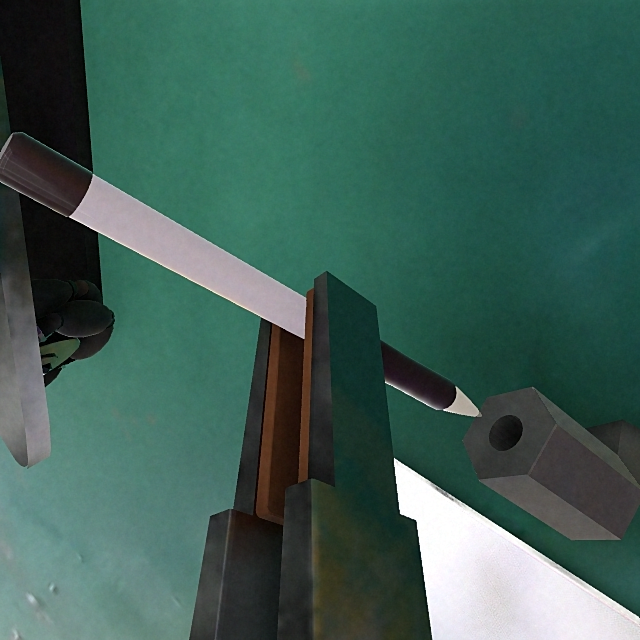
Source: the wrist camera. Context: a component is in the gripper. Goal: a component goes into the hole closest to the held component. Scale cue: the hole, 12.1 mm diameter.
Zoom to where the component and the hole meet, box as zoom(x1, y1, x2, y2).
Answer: zoom(400, 350, 570, 520)
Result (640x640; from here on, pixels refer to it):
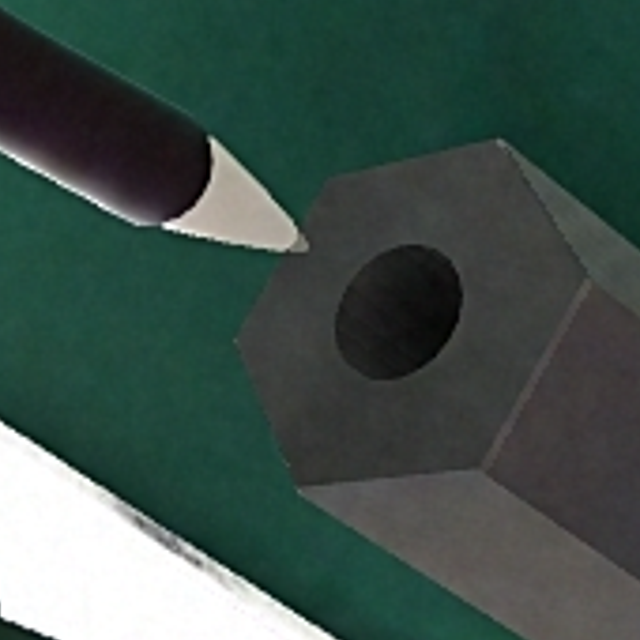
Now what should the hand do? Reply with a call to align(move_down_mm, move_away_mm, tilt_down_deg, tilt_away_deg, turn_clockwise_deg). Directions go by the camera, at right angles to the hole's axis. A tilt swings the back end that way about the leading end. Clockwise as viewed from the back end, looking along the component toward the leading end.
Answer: align(-0.1, 0.2, -4, 13, 0)
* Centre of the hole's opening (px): (397, 311)
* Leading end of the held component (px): (305, 247)
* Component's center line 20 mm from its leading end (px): (165, 170)
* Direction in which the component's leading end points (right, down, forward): [0.70, 0.39, 0.60]
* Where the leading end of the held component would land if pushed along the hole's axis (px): (397, 313)
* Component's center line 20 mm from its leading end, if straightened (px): (141, 129)
